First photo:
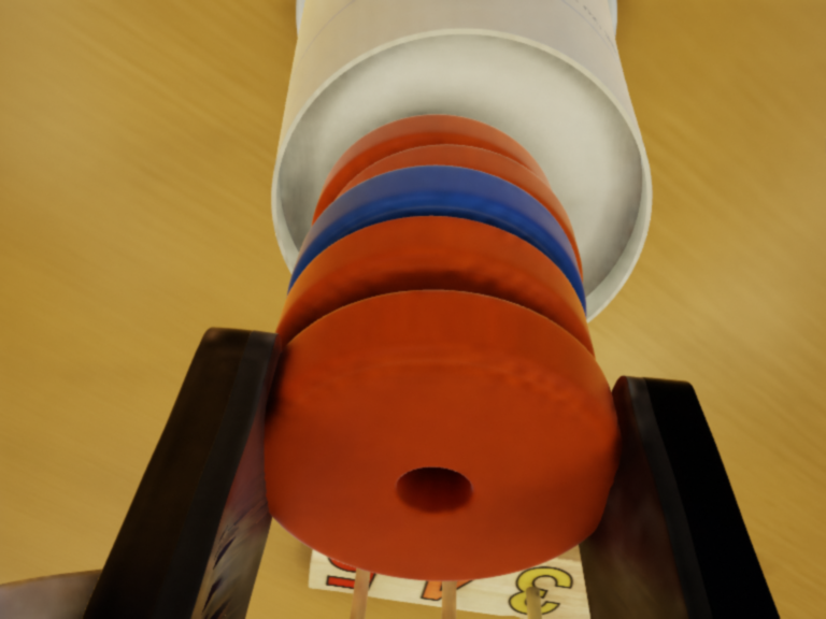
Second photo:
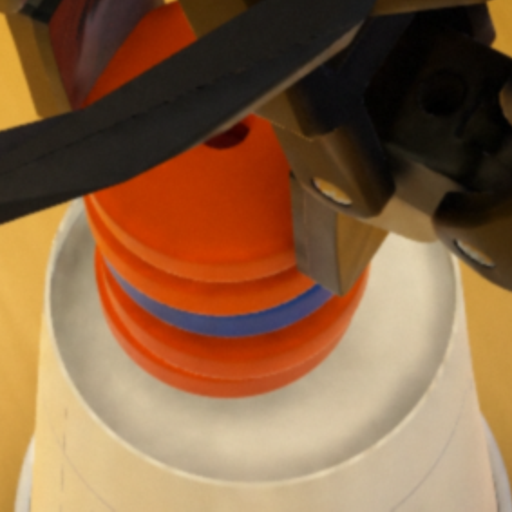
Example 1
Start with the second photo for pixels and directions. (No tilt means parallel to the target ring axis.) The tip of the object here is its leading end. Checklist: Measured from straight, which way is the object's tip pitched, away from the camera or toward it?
The tip is pitched 4° away from the camera.
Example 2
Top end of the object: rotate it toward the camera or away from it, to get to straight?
Away
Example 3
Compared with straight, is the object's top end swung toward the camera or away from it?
The top end is swung toward the camera.
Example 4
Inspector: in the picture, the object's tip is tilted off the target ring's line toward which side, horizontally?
Right
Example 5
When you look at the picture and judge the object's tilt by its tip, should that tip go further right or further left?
The tip should go further left.
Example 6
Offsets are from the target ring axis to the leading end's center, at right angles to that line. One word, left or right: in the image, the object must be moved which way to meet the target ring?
left
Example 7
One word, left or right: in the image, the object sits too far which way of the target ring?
right
